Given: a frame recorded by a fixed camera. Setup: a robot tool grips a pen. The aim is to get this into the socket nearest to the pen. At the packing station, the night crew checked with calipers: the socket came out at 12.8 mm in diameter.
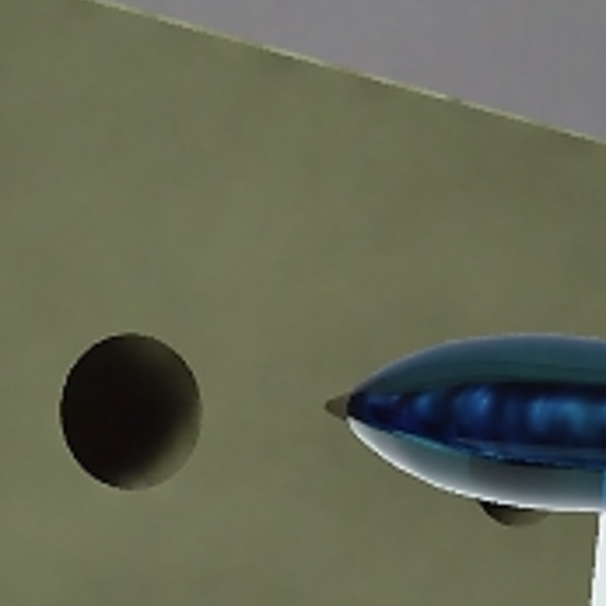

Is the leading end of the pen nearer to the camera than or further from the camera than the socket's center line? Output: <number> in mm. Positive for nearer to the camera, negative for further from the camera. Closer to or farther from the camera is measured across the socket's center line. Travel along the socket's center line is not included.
-1.5

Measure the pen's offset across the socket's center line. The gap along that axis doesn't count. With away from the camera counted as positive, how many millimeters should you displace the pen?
-1.5 mm
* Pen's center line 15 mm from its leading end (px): [466, 416]
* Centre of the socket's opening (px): [133, 412]
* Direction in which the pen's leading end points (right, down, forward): [-0.54, -0.14, 0.83]
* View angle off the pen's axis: 34°
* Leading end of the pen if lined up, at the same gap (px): [306, 412]
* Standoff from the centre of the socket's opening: 27.3 mm

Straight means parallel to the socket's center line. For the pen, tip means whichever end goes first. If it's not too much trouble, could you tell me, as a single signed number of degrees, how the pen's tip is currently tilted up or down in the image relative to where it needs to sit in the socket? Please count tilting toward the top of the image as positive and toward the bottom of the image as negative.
+3°

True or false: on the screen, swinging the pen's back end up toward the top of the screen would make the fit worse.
False
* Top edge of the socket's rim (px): [132, 333]
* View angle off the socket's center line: 25°
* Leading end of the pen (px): [325, 405]
